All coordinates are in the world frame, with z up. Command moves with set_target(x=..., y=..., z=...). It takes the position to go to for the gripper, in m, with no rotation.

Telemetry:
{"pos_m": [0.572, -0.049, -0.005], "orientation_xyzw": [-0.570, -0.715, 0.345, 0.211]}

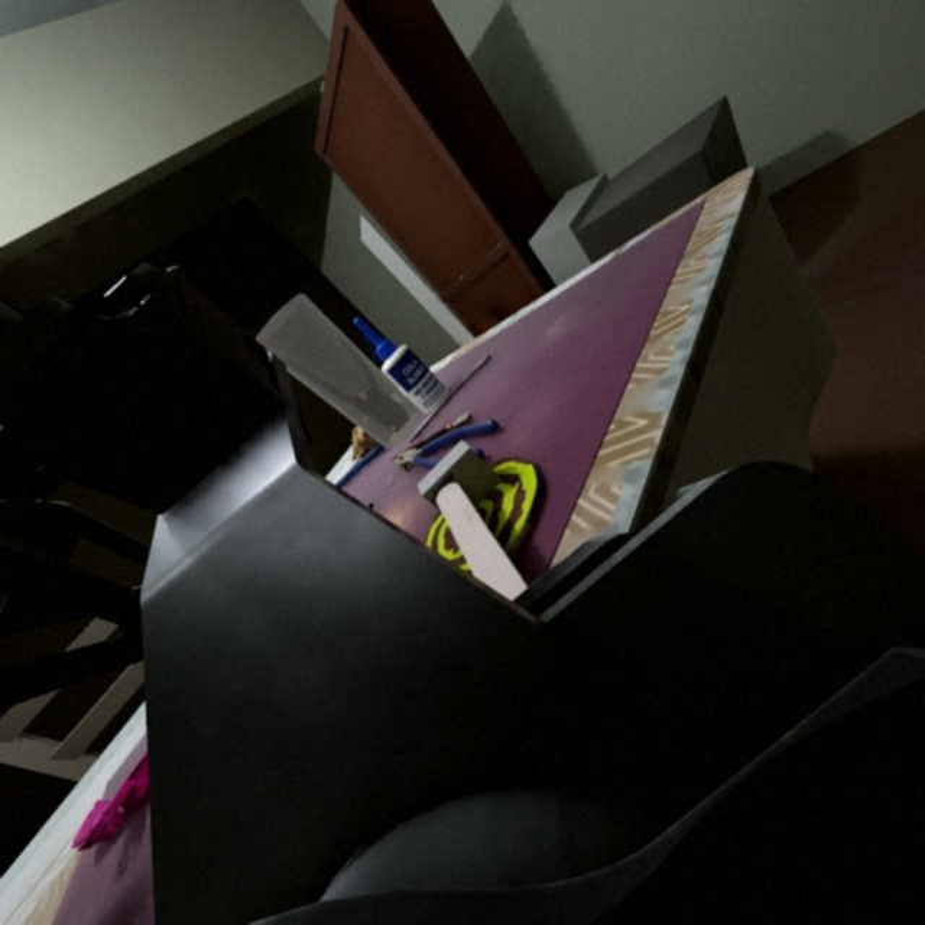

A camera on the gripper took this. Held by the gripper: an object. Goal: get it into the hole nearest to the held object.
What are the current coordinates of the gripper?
[0.572, -0.049, -0.005]
